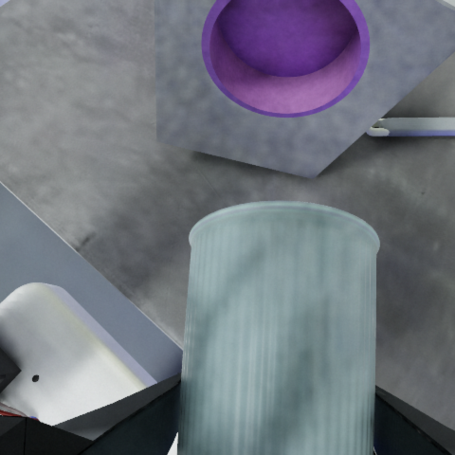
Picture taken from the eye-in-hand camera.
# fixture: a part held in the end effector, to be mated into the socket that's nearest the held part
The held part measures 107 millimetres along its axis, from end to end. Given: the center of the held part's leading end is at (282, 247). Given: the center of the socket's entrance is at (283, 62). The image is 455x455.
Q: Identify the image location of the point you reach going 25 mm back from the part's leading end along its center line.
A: (279, 303)

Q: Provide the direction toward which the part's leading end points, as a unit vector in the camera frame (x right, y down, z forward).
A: [0.05, -0.90, 0.44]

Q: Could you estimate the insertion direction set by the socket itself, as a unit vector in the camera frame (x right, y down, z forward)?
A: [0.06, -0.95, 0.31]

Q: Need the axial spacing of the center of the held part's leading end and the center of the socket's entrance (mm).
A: 108

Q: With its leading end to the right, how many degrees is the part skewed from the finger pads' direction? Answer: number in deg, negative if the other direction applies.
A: 0

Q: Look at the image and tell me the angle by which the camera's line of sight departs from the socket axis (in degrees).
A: 43

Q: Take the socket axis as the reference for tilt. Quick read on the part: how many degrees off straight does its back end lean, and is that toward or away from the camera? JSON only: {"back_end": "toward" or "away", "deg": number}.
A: {"back_end": "toward", "deg": 8}

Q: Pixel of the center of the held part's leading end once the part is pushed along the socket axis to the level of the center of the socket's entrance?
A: (292, 63)

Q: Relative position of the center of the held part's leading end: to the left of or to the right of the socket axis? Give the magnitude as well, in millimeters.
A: 5 mm right

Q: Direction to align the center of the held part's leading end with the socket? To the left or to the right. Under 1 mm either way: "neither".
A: left

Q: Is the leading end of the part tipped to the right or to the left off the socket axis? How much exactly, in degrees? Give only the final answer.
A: 0°

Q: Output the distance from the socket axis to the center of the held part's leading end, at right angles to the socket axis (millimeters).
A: 5
